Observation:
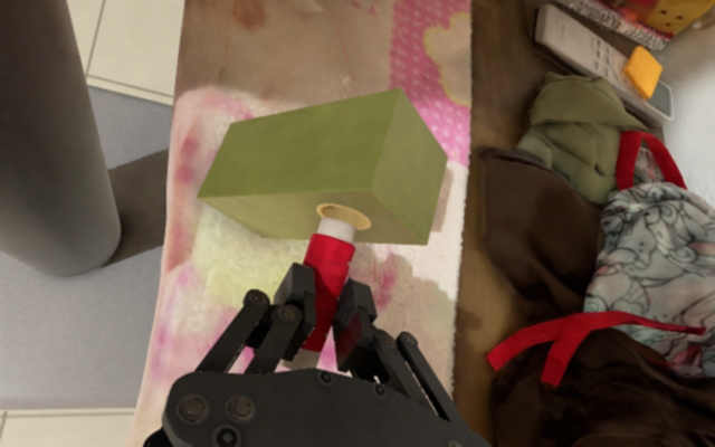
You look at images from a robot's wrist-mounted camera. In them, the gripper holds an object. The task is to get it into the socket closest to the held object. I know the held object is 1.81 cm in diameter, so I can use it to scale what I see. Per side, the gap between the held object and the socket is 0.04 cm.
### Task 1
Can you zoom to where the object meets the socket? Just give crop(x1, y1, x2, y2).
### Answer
crop(220, 130, 480, 390)
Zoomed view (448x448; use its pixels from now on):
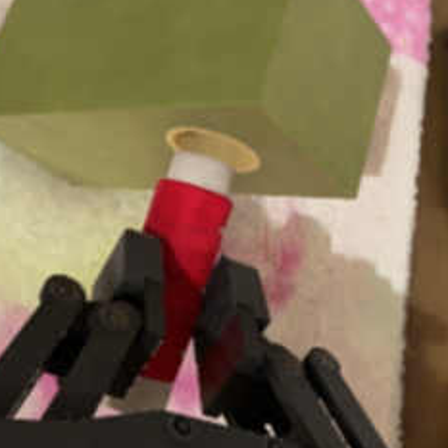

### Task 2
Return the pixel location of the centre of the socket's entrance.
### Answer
x=212, y=150

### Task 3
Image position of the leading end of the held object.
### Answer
x=205, y=160

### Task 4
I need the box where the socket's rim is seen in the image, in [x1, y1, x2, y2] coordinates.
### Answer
[173, 131, 252, 168]

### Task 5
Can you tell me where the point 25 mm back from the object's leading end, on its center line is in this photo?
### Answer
x=172, y=264

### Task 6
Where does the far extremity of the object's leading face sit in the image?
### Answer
x=204, y=165

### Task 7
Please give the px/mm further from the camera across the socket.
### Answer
1.6

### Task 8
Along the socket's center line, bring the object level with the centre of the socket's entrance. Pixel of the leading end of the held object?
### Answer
x=208, y=152

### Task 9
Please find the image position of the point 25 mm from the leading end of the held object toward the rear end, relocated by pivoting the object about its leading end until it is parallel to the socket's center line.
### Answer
x=172, y=262

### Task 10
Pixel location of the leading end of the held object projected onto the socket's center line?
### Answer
x=209, y=159

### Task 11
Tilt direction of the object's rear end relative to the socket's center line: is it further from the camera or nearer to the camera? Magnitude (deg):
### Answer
11° further

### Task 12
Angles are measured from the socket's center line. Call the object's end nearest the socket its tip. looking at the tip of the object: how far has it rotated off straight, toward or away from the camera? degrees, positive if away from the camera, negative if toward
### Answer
-11°

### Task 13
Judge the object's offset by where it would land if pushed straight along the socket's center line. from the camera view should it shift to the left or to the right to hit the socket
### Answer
to the right

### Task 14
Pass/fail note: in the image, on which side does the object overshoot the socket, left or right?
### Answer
Left
